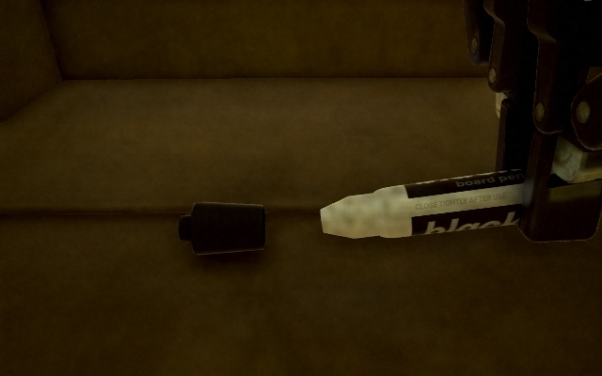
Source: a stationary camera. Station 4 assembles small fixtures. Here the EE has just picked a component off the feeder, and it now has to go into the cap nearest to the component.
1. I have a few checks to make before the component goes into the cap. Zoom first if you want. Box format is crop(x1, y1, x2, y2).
crop(200, 60, 490, 350)
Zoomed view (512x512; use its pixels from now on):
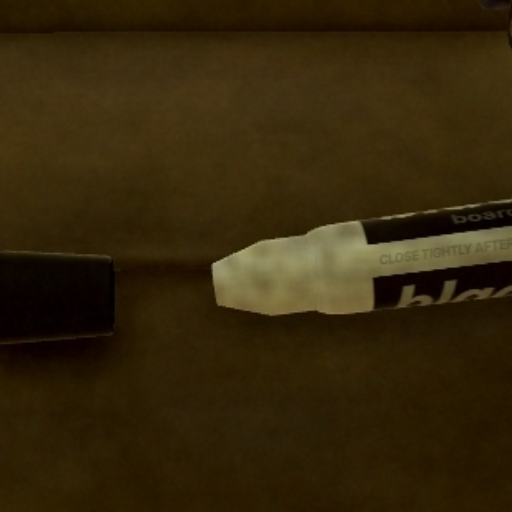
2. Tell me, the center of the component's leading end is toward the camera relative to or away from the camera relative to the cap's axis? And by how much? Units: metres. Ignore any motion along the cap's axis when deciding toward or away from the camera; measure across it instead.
Unclear from this view: probably between 0.007 m toward and 0.010 m away. I'd look again from closer, or from another side.
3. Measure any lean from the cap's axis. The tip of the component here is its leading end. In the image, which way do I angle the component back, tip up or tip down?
Tip up
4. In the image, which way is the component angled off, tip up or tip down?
Tip down
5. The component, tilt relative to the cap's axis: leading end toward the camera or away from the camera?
away
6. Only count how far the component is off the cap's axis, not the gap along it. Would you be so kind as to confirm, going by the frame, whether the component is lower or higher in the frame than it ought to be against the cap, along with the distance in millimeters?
Higher, 2 mm
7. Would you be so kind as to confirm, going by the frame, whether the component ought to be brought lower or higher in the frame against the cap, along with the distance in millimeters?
Lower, 2 mm
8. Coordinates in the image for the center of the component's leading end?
(215, 284)
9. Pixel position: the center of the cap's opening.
(110, 295)
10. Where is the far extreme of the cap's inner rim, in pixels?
(113, 295)
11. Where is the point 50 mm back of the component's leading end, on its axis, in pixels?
(480, 250)
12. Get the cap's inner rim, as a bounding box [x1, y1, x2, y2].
[107, 257, 113, 333]
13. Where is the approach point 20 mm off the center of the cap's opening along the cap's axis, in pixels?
(213, 293)
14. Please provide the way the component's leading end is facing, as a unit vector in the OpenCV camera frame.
[-0.99, 0.13, 0.10]
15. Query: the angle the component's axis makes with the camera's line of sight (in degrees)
86°
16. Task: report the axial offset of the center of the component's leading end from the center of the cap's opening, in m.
0.020 m
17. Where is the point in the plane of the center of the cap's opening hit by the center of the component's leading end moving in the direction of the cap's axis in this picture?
(110, 286)
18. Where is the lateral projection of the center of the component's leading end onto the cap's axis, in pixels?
(214, 293)
